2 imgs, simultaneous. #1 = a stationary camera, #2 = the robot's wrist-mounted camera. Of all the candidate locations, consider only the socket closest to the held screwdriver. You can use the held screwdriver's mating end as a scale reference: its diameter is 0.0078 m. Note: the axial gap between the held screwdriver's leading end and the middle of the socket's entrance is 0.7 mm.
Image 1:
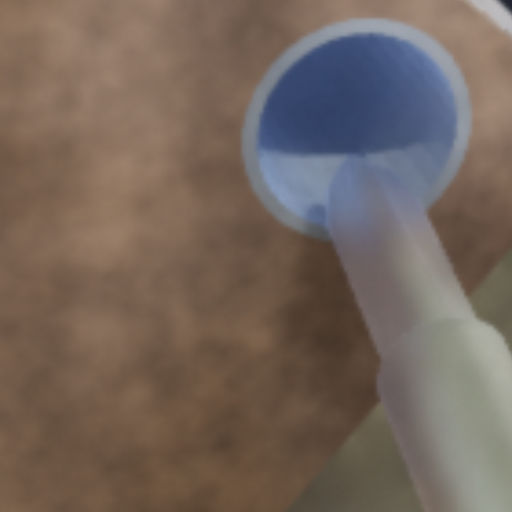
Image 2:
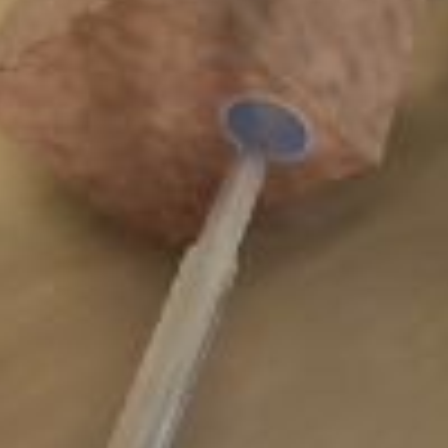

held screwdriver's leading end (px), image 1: [350, 161]
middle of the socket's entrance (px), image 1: [358, 133]
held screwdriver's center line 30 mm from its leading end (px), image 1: [485, 464]
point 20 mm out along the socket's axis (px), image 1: [458, 272]
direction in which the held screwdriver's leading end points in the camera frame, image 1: [-0.25, -0.66, 0.71]
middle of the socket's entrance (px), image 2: [265, 128]
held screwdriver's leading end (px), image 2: [259, 137]
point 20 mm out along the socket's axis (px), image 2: [228, 230]
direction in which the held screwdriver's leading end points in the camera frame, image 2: [0.34, -0.81, 0.48]
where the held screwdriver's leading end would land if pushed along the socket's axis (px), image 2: [260, 133]
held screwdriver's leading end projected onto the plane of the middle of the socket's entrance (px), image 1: [347, 157]

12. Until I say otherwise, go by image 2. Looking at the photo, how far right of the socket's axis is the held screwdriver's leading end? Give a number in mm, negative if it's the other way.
-0.5

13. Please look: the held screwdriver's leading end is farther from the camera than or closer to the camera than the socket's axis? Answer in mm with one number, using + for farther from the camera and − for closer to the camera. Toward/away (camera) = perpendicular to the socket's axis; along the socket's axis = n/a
1.7

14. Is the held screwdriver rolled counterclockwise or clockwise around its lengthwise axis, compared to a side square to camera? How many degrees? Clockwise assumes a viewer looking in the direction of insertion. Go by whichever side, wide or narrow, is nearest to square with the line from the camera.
Unclear from this view: probably between 53° clockwise and 19° clockwise. I'd look again from closer, or from another side.

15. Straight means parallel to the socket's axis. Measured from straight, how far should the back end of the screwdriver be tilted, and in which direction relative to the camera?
9°, toward the camera

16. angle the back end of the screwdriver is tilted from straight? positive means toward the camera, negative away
-9°
